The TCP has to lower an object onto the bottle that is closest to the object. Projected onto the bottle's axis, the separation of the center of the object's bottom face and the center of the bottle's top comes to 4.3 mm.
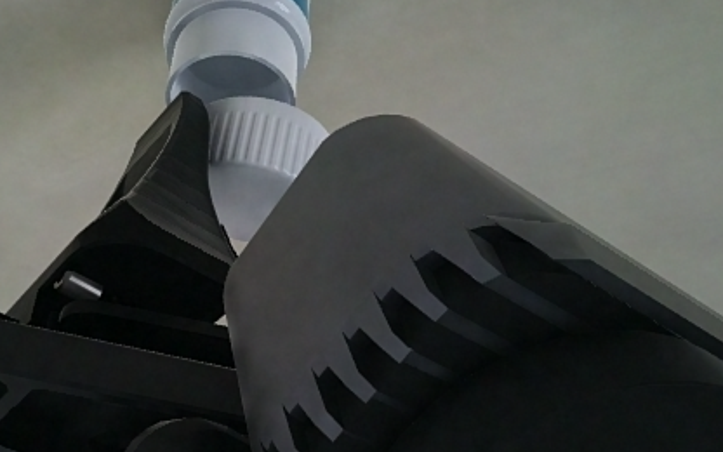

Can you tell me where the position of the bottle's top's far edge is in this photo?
(226, 149)

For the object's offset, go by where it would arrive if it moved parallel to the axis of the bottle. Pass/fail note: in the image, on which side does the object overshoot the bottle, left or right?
Right

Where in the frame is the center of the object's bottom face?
(259, 143)

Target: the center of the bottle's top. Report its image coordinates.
(229, 103)

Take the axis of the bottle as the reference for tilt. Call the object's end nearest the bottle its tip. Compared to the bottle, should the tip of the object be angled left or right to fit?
Left.

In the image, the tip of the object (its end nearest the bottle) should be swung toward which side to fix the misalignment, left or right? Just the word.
left

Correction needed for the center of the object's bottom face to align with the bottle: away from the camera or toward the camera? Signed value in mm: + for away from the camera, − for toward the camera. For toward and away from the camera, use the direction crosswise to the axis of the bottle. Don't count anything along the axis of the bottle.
-8.2

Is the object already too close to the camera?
No

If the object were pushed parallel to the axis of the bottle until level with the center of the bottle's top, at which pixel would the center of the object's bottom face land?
(260, 131)

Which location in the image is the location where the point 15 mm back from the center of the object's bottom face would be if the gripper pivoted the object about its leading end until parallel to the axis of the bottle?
(255, 189)

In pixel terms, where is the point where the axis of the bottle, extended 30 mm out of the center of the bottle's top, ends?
(218, 196)

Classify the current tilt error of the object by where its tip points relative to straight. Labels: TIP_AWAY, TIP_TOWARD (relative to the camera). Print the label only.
TIP_TOWARD

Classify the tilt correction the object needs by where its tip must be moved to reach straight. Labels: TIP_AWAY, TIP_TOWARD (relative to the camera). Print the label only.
TIP_AWAY
